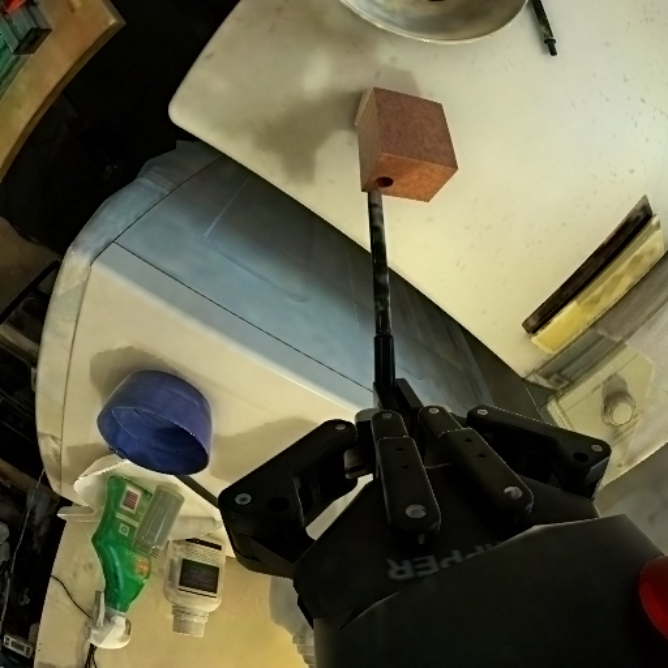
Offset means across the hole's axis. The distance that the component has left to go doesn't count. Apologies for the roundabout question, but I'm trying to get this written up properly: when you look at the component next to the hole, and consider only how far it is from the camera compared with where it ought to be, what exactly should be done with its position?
Move it closer to the camera
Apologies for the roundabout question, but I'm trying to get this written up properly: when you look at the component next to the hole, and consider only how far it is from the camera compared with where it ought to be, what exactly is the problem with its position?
It's too far from the camera
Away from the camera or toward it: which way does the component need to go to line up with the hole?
toward
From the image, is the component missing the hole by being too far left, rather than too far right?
Yes
